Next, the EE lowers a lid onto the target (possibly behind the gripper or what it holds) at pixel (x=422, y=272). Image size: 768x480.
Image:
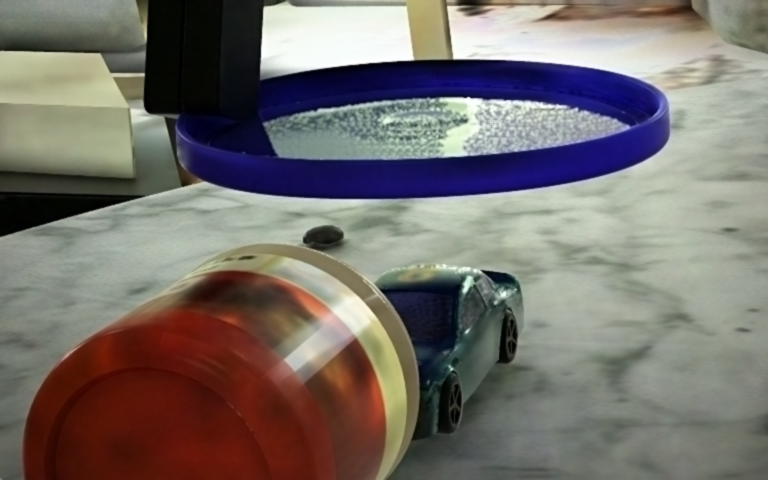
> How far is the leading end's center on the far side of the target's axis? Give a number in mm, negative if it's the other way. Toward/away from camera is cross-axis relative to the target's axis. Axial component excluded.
-1.0
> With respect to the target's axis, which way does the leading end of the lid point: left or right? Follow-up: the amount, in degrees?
1° left
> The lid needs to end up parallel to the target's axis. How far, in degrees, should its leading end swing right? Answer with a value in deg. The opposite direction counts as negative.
1
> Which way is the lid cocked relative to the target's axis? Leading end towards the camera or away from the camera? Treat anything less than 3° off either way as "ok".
ok
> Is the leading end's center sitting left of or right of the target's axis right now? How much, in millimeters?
1.4 mm right
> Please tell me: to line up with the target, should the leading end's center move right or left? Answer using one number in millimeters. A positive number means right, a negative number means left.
-1.4
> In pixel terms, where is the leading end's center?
(423, 144)
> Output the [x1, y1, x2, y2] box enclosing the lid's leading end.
[179, 94, 668, 206]
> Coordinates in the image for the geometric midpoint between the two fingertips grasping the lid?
(203, 118)
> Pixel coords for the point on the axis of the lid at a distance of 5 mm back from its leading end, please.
(421, 117)
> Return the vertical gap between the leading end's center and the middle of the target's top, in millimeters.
23.9
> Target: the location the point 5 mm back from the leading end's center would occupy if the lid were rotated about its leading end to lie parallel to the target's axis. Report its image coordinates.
(421, 117)
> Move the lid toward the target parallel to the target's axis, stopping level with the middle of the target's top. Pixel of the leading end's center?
(430, 273)
